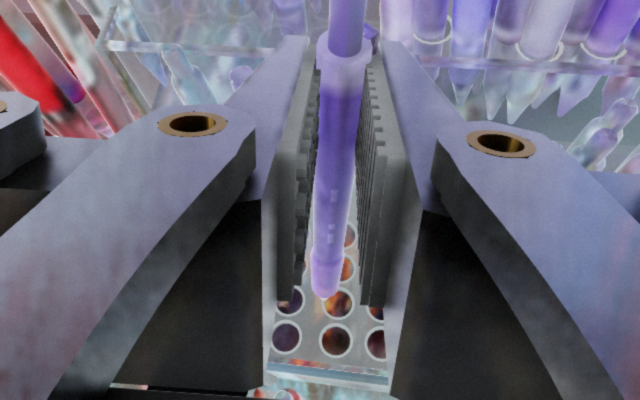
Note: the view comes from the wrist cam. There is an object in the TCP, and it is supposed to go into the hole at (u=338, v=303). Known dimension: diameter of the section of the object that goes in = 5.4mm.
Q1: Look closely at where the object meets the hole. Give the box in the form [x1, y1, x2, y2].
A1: [280, 240, 380, 340]
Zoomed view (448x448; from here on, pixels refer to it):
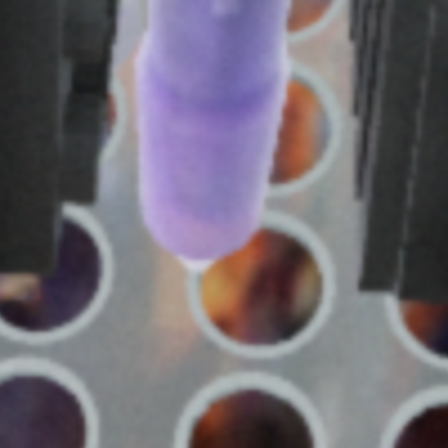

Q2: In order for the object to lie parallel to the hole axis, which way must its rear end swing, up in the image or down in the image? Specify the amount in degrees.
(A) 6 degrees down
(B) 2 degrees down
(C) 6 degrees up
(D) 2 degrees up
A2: A

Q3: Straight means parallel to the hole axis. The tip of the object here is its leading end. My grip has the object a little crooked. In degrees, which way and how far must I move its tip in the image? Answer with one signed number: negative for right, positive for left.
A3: -5°

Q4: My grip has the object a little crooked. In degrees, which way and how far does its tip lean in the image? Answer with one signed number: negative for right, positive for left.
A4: 5°

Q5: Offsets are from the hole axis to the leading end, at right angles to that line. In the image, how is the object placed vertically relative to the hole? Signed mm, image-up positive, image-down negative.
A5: +0.7 mm

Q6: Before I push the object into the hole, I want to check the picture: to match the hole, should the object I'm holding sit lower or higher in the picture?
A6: lower

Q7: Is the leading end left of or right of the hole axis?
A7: Left

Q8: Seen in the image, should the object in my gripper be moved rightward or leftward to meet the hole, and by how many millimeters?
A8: Rightward, 5.6 mm
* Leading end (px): [196, 265]
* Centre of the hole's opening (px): [260, 282]
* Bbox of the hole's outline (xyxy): [197, 220, 322, 345]
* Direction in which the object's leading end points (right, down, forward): [-0.02, 0.51, 0.86]

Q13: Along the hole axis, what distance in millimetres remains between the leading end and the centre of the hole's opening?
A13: Can't tell exactly from nearly end-on: roughly 0 to 11 mm. A look from the side would help.
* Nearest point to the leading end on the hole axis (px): [258, 272]
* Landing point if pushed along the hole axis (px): [199, 275]
